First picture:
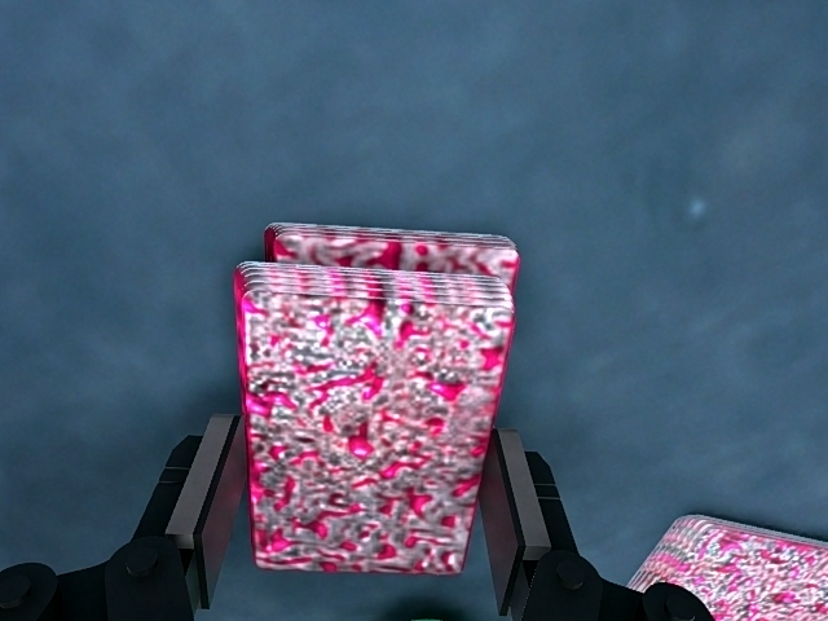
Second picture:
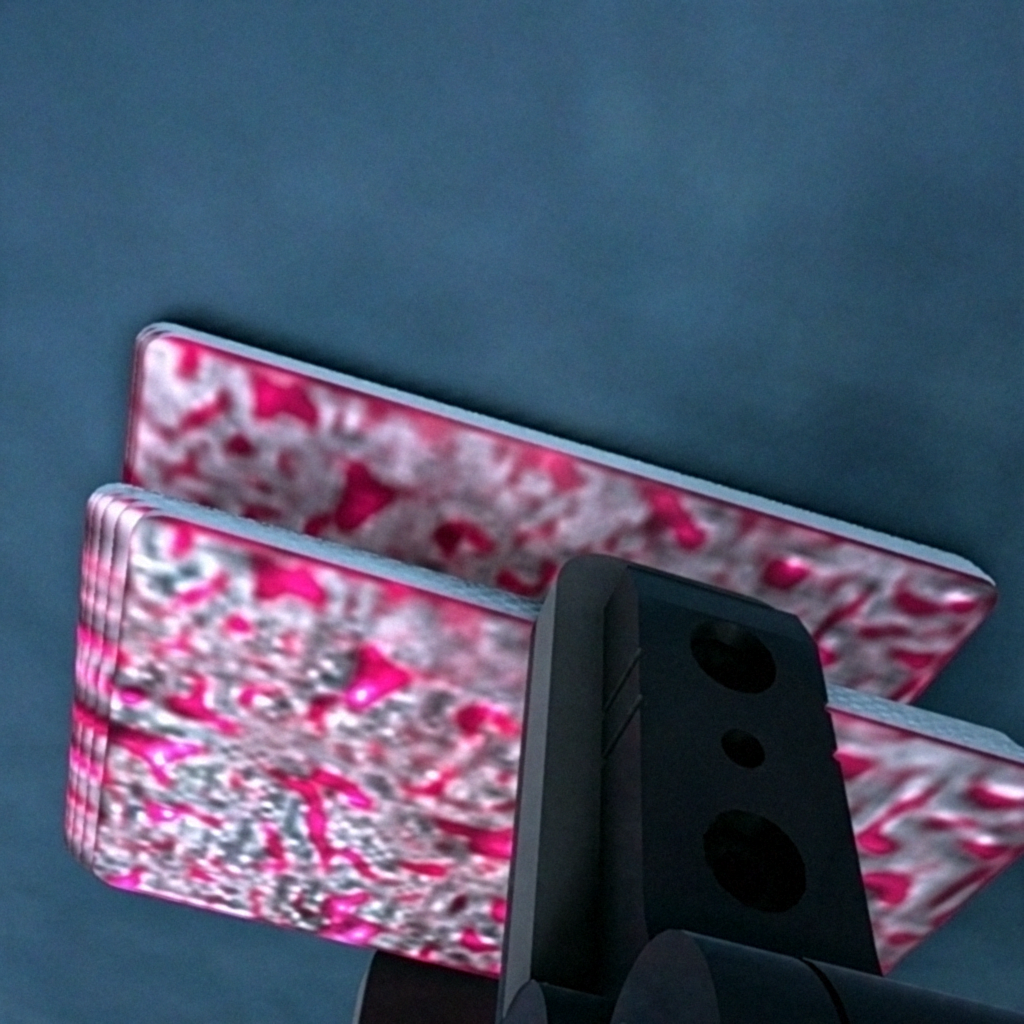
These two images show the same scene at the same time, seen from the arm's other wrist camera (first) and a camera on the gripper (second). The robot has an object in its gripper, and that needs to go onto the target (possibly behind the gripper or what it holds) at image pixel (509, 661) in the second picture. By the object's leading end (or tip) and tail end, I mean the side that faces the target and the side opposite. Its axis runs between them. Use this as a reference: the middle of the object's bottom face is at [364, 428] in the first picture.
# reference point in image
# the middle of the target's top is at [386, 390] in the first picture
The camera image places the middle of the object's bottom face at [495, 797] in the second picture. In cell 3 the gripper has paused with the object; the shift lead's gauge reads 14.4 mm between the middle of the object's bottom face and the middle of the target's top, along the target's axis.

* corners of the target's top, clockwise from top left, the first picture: [270, 229], [522, 246], [471, 509], [278, 504]
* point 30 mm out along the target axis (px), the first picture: [386, 471]
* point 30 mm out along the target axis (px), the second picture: [483, 904]
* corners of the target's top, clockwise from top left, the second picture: [137, 323], [1015, 587], [758, 887], [99, 720]
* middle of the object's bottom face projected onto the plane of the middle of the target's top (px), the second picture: [506, 693]
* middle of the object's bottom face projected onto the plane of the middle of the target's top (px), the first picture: [366, 393]
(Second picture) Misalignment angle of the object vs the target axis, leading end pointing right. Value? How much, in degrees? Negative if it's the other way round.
0.4
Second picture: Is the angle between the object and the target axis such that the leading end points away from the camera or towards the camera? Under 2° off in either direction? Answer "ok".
ok
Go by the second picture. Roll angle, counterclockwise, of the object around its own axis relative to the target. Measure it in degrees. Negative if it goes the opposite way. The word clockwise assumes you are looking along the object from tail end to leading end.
0.2
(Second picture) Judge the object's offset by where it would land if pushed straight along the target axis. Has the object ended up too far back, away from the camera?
Yes
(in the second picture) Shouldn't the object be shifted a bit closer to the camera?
Yes
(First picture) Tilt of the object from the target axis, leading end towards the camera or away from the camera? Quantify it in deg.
0.3° away
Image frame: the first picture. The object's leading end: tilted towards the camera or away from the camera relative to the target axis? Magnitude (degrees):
0.3° away
